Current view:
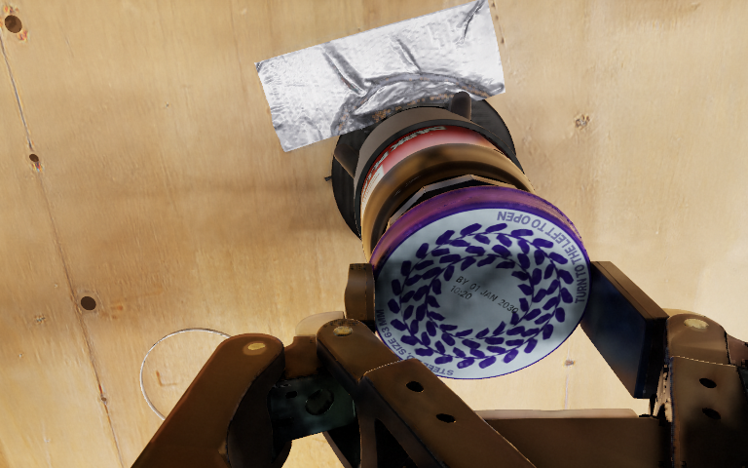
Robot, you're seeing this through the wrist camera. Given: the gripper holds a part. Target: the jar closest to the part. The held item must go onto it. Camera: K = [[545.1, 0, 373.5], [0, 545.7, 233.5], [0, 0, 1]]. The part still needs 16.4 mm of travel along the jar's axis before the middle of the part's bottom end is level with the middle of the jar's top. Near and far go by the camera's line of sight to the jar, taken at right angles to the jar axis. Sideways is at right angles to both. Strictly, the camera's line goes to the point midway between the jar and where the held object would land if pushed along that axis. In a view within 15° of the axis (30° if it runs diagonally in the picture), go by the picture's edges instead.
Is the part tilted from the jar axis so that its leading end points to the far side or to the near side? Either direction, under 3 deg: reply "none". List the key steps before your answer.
Leading end at [474, 282]
10 mm back along its center line: [480, 303]
If it were straight, that would be at [481, 297]
The difference has a component of 6.3 px to the far side
At about 3.11 px/mm, that's 6.3 / 3.11 = 2.0 mm
Its tail end leans asin(2.0 / 10) = 12° that way, so its leading end points to the near side
Final answer: near side
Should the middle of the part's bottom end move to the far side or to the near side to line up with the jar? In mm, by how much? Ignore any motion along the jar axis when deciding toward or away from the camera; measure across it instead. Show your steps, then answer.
Leading end at [474, 282], jar at [468, 268]
Gap along the axis ≈ 16.4 mm
Pushed straight on, it lands at [465, 262]
Its miss has a component of 6.7 px to the near side
Scale that way ≈ 2.75 px/mm
Offset = 6.7 / 2.75 = 2.4 mm
Final answer: 2.4 mm to the far side
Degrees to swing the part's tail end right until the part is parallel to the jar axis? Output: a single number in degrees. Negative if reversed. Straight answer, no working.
5
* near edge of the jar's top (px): [432, 188]
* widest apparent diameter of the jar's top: 180 px
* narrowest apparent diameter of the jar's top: 162 px
